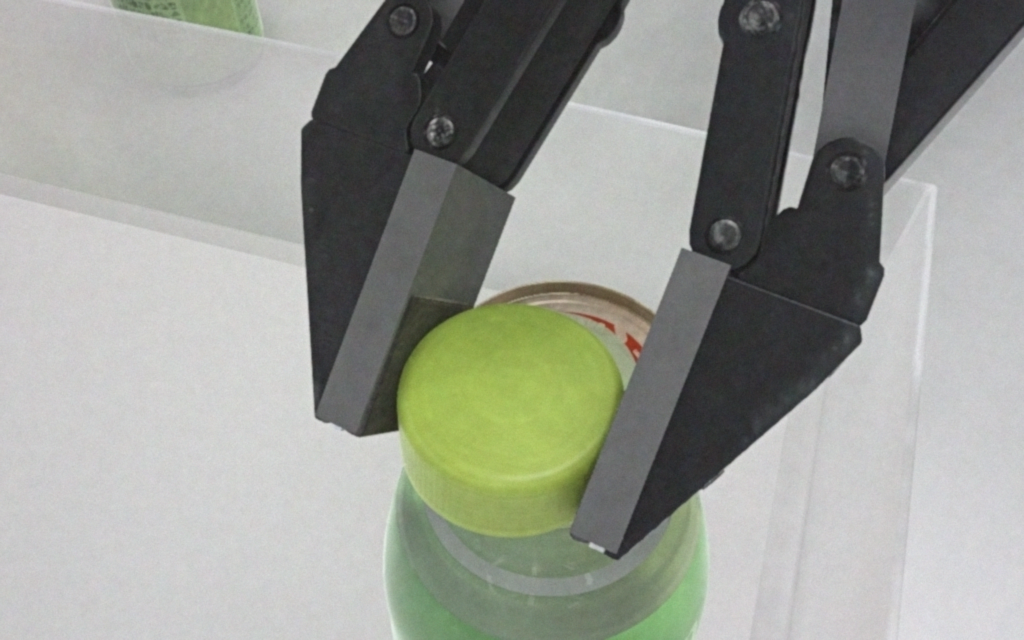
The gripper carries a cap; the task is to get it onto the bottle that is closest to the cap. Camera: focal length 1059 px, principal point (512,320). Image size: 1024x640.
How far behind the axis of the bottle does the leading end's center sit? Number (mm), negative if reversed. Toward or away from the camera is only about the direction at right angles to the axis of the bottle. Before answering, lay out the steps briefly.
Leading end at (510,437), bottle at (552,378)
Gap along the axis ≈ 4.6 mm
Pushed straight on, it lands at (510,455)
Its miss has a component of 77.5 px toward the viewer
Scale that way ≈ 5.83 px/mm
Offset = 77.5 / 5.83 = 13.3 mm
So: -13.3
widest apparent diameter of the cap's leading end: 220 px
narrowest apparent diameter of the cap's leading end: 187 px
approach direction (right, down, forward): [0.00, 0.62, 0.78]
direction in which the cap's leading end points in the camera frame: [-0.01, 0.62, 0.79]
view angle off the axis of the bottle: 35°
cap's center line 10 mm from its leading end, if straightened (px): (509,396)
